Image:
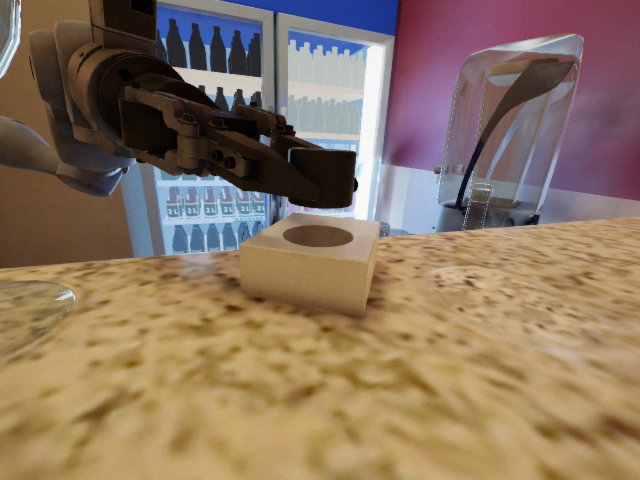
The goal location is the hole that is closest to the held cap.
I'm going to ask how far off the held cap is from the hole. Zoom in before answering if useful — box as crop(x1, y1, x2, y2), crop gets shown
crop(250, 110, 400, 260)
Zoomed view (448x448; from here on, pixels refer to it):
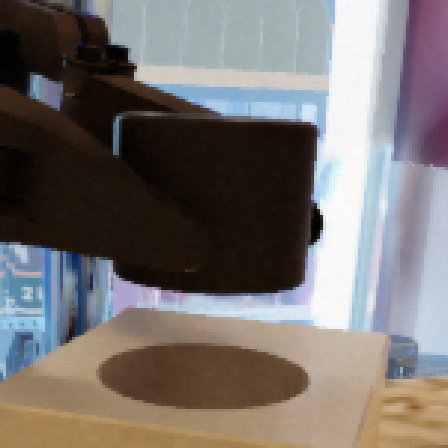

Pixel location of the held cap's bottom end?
(209, 272)

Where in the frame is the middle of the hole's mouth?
(203, 373)

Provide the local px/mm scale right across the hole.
6.0

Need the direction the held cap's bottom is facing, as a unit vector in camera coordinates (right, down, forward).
[-0.05, 0.94, 0.33]

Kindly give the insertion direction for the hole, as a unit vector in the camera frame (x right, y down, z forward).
[-0.04, 0.95, 0.32]

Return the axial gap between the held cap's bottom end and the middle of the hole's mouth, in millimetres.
17.0

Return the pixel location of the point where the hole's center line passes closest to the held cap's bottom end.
(207, 273)

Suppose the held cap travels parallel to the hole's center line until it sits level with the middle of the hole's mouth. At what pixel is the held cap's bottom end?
(205, 372)

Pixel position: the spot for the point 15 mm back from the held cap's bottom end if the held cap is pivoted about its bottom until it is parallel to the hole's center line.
(213, 177)

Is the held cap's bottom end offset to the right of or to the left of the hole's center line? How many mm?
0.3 mm right

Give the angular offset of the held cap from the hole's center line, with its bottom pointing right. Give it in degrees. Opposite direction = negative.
-1

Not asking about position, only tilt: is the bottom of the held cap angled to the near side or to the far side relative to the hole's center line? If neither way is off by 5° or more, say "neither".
neither

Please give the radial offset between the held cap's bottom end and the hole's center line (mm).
0.5
